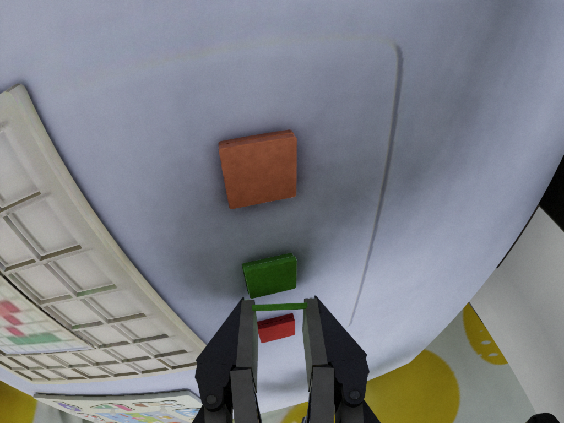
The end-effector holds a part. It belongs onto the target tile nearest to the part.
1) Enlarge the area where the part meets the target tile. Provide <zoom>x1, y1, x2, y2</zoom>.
<zoom>200, 230, 340, 370</zoom>
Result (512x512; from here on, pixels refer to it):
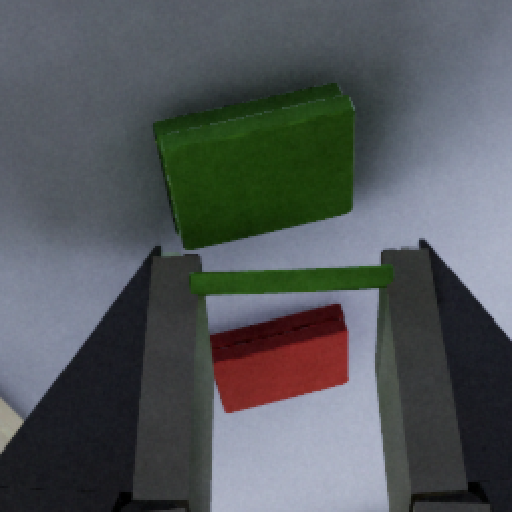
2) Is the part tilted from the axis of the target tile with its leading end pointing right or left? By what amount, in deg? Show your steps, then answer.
Leading end at (289, 270)
10 mm back along its center line: (292, 342)
If it were straight, that would be at (308, 333)
The difference has a component of 18.9 px left
At about 7.49 px/mm, that's 18.9 / 7.49 = 2.5 mm
Its tail end leans asin(2.5 / 10) = 14° that way, so its leading end points right
Answer: 14° right
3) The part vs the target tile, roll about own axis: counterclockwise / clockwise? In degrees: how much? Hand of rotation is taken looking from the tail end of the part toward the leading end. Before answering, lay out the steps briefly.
Across its leading end, its midline runs from (195, 273) to (383, 266)
Matched to the target tile, that would run from (195, 273) to (382, 266)
So it's rolled about 1° counterclockwise
Answer: 1° counterclockwise
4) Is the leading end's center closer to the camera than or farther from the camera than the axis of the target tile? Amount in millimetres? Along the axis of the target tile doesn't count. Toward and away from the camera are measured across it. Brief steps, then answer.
Leading end at (289, 270), target tile at (265, 185)
Gap along the axis ≈ 10.8 mm
Pushed straight on, it lands at (269, 207)
Its miss has a component of 21.6 px farther from the camera
Scale that way ≈ 3.82 px/mm
Offset = 21.6 / 3.82 = 5.7 mm
Answer: 5.7 mm farther
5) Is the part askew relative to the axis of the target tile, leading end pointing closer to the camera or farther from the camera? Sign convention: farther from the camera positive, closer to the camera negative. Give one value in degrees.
-28
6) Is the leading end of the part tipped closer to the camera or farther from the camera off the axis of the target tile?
closer
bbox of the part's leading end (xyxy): [188, 264, 394, 273]
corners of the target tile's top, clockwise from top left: (161, 151), (357, 107), (353, 213), (184, 253)
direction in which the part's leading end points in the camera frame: [-0.04, -0.94, 0.33]
